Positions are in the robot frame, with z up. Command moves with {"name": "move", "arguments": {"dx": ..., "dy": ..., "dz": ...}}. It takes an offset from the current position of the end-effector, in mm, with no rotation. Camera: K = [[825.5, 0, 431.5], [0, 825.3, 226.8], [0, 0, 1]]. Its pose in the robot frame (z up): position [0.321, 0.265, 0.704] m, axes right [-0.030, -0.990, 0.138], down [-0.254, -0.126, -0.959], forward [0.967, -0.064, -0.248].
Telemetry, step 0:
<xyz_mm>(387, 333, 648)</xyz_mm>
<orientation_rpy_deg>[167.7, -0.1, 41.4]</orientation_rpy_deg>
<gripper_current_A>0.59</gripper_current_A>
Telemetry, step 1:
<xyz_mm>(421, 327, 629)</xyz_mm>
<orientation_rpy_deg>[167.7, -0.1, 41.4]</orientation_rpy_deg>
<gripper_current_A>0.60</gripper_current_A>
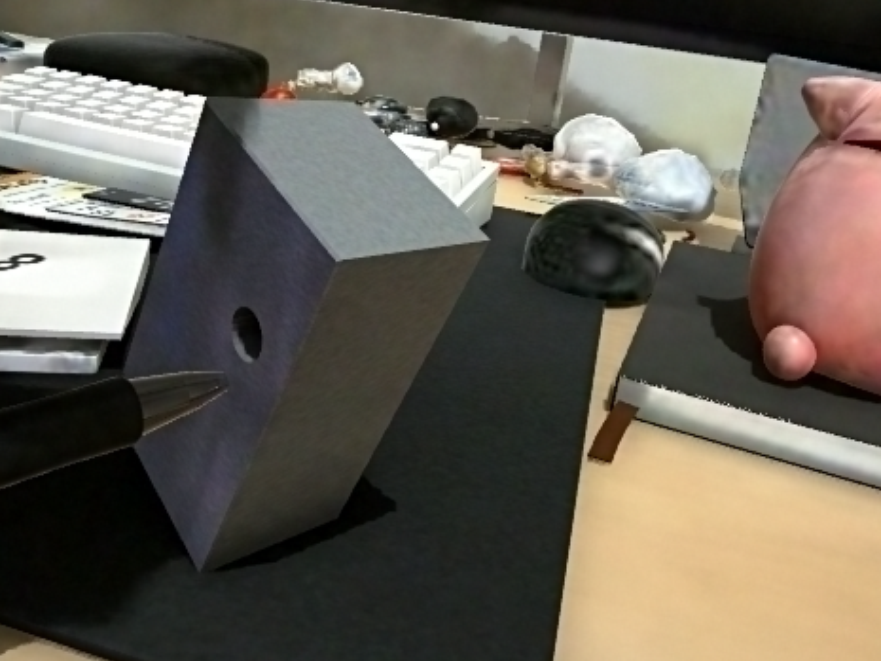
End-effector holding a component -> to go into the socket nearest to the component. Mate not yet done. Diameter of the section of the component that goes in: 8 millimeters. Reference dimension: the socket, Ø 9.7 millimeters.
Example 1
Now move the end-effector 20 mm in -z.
{"name": "move", "arguments": {"dx": 0, "dy": 0, "dz": -20}}

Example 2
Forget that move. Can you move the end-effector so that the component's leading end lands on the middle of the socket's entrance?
{"name": "move", "arguments": {"dx": -1, "dy": -3, "dz": 10}}
